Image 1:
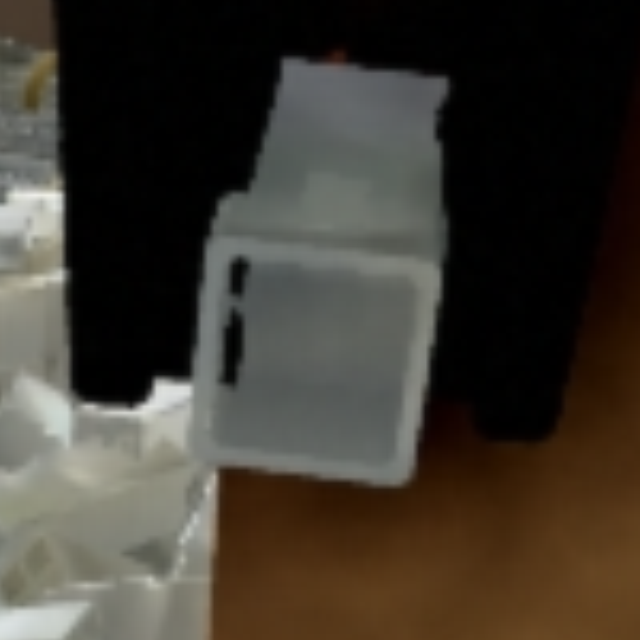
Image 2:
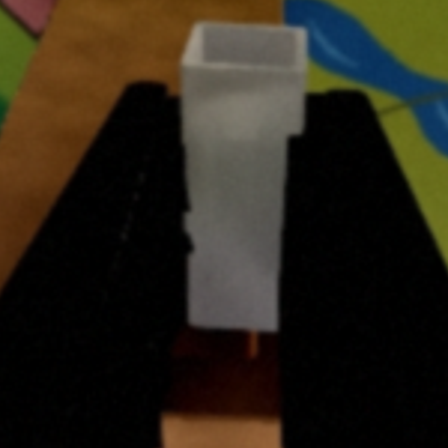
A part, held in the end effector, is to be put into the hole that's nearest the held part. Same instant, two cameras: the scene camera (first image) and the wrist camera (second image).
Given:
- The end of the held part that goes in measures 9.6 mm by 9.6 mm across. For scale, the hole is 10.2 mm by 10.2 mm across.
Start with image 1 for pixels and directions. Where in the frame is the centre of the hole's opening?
[420, 166]
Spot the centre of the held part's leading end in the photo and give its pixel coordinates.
[351, 161]
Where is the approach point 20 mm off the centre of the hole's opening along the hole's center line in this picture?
[398, 218]
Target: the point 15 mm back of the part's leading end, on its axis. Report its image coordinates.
[329, 270]
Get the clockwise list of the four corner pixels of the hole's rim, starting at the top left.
[326, 48], [536, 61], [511, 281], [308, 267]
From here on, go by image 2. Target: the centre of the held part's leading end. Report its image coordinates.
[238, 296]
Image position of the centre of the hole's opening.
[205, 311]
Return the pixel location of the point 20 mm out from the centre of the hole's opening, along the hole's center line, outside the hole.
[208, 162]
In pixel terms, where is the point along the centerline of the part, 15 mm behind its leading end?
[243, 162]
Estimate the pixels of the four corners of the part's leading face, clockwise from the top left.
[198, 264], [285, 269], [283, 332], [187, 326]
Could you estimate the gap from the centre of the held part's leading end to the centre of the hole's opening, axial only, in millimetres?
3
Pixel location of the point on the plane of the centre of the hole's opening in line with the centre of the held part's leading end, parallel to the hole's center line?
[237, 315]
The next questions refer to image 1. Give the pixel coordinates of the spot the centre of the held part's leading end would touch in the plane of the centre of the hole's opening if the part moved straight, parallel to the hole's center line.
[355, 155]
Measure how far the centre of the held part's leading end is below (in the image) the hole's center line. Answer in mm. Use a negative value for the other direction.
0
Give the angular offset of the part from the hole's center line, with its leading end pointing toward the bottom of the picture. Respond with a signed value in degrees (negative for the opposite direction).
-12
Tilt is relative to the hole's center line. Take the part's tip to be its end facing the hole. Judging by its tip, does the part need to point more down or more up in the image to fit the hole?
down
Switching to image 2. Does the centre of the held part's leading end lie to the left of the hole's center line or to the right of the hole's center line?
Right
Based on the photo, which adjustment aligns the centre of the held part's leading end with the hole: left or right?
Left
